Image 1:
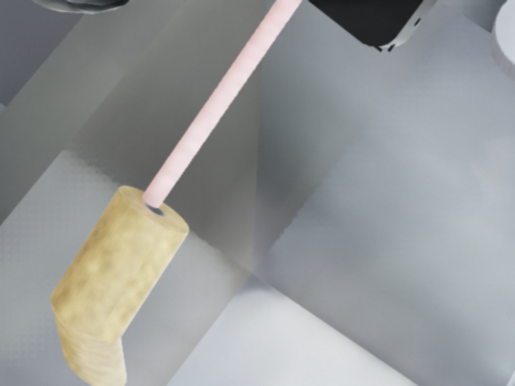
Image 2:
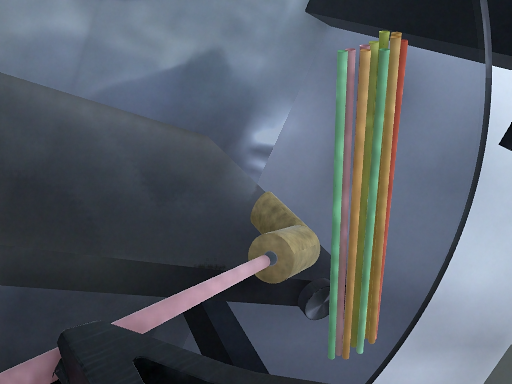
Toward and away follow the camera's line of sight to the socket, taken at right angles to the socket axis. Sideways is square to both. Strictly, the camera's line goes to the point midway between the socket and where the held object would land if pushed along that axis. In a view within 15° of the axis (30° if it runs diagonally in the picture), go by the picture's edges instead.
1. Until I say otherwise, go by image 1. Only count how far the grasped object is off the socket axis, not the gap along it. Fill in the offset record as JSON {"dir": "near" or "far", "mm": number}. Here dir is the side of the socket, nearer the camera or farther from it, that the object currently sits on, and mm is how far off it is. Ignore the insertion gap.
{"dir": "far", "mm": 2.4}

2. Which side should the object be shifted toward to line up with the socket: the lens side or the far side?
the lens side

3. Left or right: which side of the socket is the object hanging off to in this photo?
left

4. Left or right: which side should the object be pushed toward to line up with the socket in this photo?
right

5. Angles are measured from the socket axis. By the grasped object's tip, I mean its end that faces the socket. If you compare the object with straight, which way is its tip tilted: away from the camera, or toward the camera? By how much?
Away from the camera, 5 degrees

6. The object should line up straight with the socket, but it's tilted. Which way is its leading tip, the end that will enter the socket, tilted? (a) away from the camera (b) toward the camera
a

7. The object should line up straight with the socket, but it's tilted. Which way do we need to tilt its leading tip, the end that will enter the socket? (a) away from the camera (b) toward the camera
b

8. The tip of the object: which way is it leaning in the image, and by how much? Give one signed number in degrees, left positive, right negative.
2°
